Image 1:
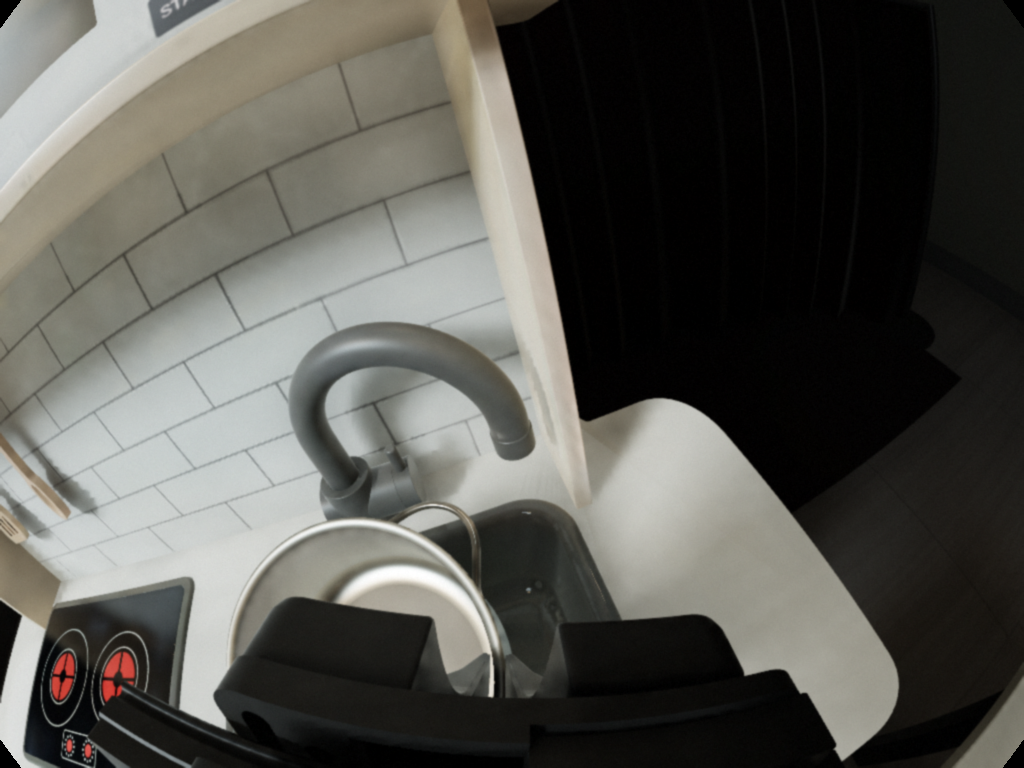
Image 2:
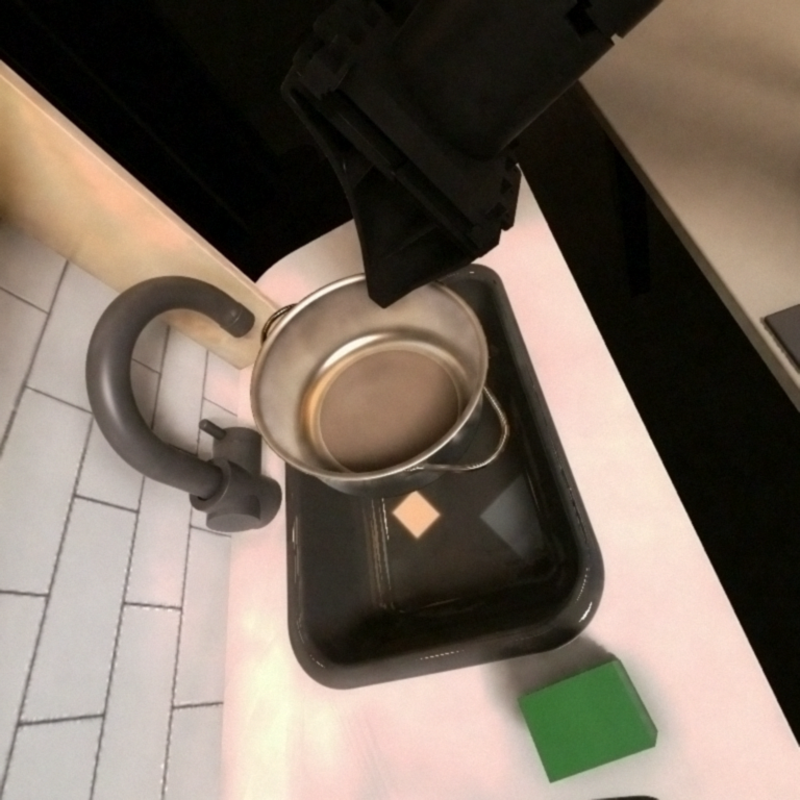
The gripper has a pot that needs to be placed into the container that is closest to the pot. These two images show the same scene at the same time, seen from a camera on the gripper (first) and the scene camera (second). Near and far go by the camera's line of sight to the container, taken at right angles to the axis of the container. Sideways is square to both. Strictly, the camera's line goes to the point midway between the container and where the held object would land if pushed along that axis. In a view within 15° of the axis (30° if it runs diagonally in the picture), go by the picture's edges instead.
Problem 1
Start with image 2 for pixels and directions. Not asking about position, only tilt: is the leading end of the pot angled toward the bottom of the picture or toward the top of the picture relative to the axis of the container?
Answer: Down

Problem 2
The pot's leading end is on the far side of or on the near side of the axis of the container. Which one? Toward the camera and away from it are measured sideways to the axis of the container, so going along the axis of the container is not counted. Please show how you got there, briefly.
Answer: Image 2: leading end at (387, 409), container at (402, 445)
Image 1: leading end at (398, 669), container at (390, 678)
Let g be the gap along the axis, d the offset away from image 2's camera, and s the offset downward in image 2
s ≈ -11.2 mm
In image 2 it looks 19.9 mm out along the axis: 0.56 g + 0.83 d + 0.03 s = 19.9
In image 1 it looks -1.3 mm out along the axis: 0.5 g - 0.25 d + 0.83 s = -1.3
Solving: g = 21.1 mm, d = 10.2 mm
So: Far side

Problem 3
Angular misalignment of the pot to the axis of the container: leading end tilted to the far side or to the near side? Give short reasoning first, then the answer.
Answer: Leading end at (387, 409)
50 mm back along its center line: (364, 364)
If it were straight, that would be at (340, 370)
The difference has a component of 12.6 px to the near side
At about 1.42 px/mm, that's 12.6 / 1.42 = 8.9 mm
Its rear end leans asin(8.9 / 50) = 10° that way, so its leading end points to the far side
So: Far side
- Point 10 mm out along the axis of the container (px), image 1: (381, 674)
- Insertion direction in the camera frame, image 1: [0.23, 0.76, 0.61]
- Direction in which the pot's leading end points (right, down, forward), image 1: [0.18, 0.58, 0.79]
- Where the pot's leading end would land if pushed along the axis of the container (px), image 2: (403, 423)
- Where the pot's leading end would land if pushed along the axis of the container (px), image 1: (416, 678)
